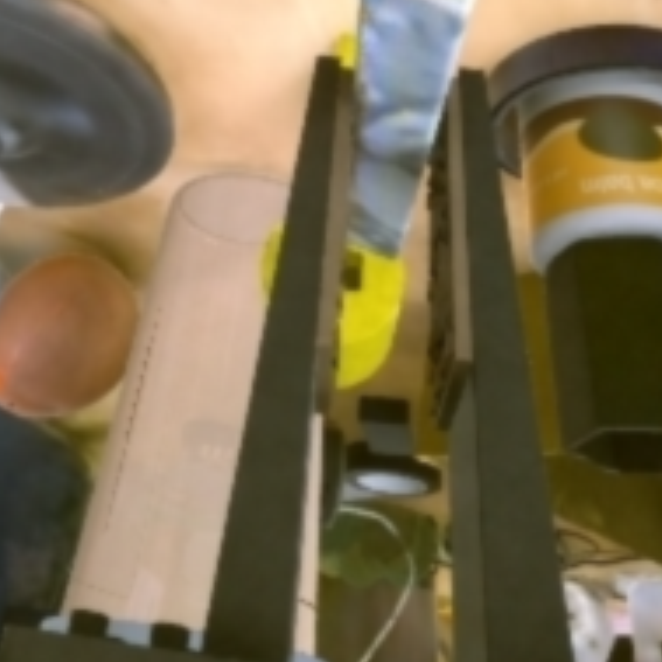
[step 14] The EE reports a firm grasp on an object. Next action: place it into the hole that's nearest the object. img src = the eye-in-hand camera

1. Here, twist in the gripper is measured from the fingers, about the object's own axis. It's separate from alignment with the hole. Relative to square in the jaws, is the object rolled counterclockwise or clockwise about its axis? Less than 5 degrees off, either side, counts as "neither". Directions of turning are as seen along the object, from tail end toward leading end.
clockwise
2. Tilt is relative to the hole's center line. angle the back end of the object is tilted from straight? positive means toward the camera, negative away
+10°
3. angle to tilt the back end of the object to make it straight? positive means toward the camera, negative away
-10°
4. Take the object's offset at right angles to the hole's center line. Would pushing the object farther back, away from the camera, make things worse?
No
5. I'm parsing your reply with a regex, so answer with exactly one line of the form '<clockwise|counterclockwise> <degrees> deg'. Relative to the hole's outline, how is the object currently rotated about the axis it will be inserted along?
clockwise 15 deg
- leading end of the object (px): [374, 234]
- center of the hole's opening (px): [333, 268]
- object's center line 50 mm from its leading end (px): [388, 157]
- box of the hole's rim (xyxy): [301, 245, 363, 292]
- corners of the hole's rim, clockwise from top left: [305, 245], [363, 251], [361, 292], [301, 285]
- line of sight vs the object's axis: 16 degrees
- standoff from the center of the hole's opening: 29.3 mm
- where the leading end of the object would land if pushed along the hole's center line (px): [366, 286]
